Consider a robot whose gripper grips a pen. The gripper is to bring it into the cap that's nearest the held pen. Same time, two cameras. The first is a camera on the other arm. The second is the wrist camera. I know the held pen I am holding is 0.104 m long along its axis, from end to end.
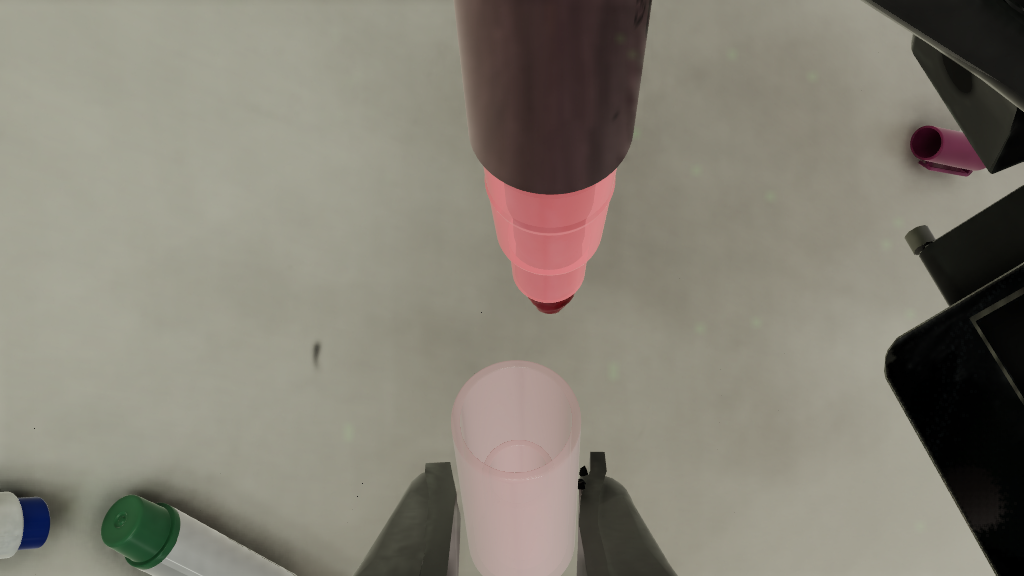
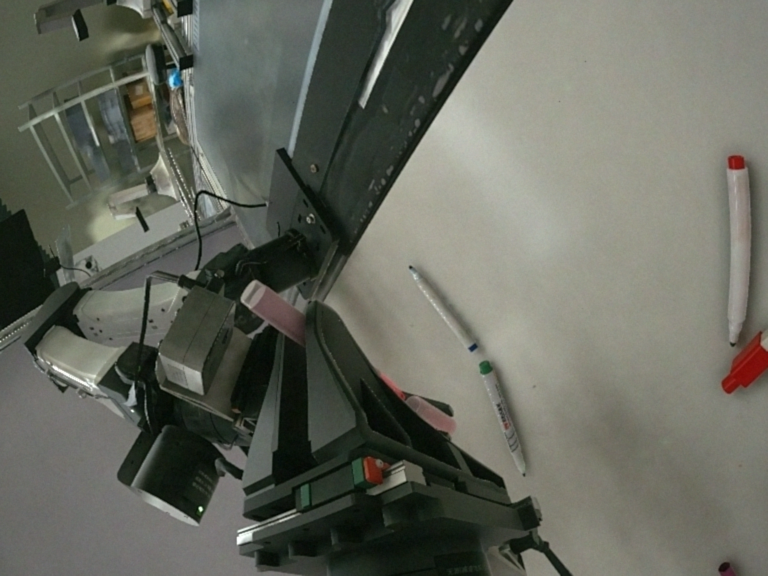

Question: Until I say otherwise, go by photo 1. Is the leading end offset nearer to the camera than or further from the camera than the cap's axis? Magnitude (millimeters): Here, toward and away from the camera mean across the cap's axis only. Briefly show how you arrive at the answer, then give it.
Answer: Photo 1: leading end at [551, 305], cap at [515, 418]
Photo 2: leading end at [403, 399], cap at [412, 405]
Let g be the gap along the axis, d the offset away from photo 1's camera, and s the offset to the right in photo 1
s ≈ 3.4 mm
In photo 1 it looks 9.7 mm out along the axis: 0.38 g + 0.92 d - 0.04 s = 9.7
In photo 2 it looks 5.7 mm out along the axis: 0.7 g - 0.56 d - 0.43 s = 5.7
Solving: g = 14.1 mm, d = 4.9 mm
Answer: 4.9 mm further
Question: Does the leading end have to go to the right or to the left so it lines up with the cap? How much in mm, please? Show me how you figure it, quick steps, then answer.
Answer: Leading end at [551, 305], cap at [515, 418]
Gap along the axis ≈ 14.1 mm
Pushed straight in, it lands at [550, 372]
Its miss has a component of 35.3 px to the right
Scale that way ≈ 10.27 px/mm
Offset = 35.3 / 10.27 = 3.4 mm
Answer: 3.4 mm left
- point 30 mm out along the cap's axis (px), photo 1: [508, 263]
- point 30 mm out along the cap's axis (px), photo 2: [379, 383]
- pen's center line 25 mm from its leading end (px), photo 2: [374, 379]
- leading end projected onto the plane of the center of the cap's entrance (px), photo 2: [418, 408]
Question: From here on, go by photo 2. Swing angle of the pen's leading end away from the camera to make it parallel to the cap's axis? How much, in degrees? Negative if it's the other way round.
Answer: 0
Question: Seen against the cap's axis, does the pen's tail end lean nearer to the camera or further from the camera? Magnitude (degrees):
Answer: 0°
